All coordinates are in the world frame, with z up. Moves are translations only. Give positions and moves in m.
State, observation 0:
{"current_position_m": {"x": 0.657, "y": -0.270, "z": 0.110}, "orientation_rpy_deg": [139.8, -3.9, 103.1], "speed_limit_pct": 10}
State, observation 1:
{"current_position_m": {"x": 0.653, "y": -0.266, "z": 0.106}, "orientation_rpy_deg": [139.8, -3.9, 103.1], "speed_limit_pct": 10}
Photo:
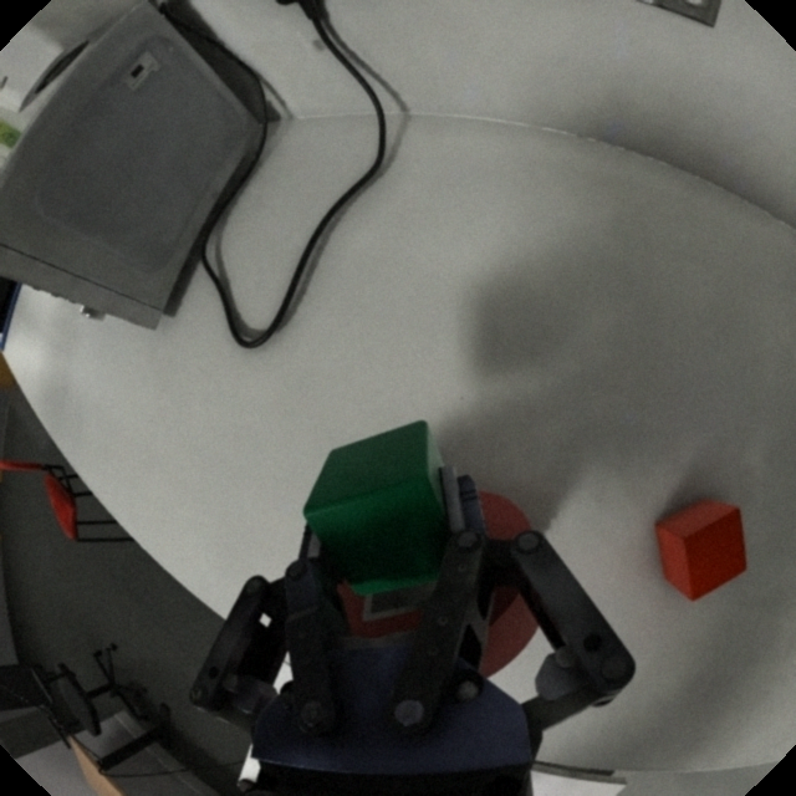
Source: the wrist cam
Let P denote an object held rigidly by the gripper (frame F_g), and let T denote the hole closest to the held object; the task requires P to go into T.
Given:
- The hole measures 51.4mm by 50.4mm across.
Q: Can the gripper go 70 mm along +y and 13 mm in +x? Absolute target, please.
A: {"x": 0.666, "y": -0.196, "z": 0.106}
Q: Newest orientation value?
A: [139.8, -3.9, 103.1]
